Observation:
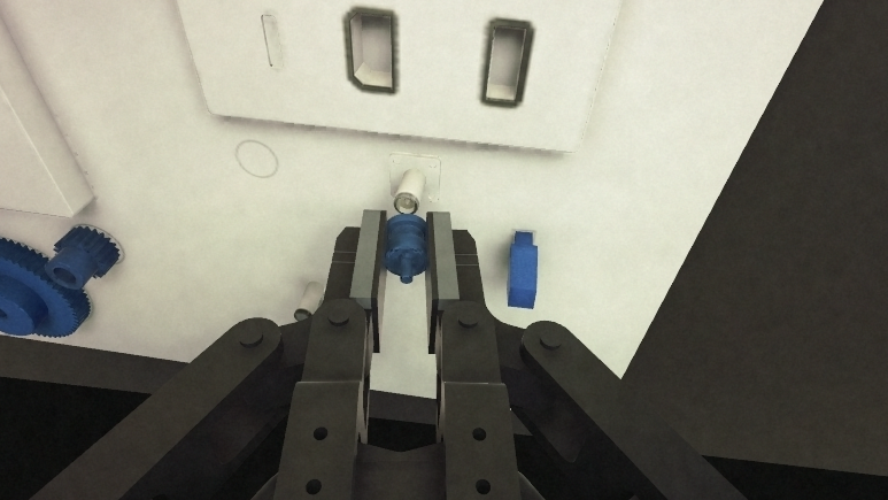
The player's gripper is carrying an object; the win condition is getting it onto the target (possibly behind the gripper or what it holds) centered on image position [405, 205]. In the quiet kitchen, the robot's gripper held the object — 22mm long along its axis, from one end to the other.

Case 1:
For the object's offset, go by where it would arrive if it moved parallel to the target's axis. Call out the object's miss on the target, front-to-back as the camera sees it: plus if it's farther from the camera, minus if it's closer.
+3.0 mm
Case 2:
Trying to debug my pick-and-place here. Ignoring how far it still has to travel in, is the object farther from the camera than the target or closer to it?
Farther
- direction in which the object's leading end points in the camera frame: [-0.03, -0.72, 0.70]
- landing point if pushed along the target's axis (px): (410, 214)
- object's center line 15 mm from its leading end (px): (406, 263)
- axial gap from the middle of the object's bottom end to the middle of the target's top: 0.74 cm
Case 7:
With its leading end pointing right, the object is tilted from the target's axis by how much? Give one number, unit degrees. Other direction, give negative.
-10
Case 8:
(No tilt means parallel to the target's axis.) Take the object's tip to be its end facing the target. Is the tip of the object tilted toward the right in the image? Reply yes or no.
no
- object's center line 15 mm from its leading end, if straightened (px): (397, 260)
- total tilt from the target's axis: 10°
